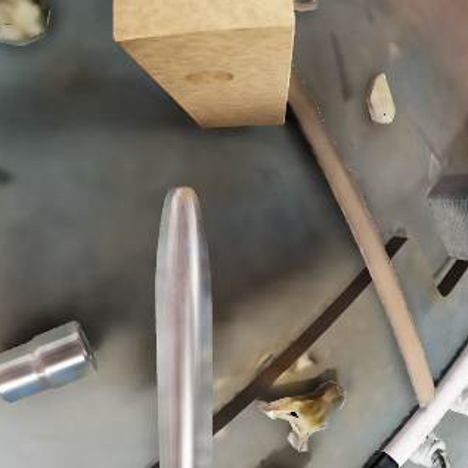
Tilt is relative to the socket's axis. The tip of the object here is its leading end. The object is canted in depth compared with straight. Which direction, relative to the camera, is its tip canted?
Away from the camera

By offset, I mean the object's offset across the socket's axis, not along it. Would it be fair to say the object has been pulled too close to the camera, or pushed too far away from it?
pushed

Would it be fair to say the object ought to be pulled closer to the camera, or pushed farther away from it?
pulled

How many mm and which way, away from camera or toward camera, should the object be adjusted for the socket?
2 mm toward the camera.

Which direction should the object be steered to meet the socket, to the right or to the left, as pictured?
It should be steered to the right.
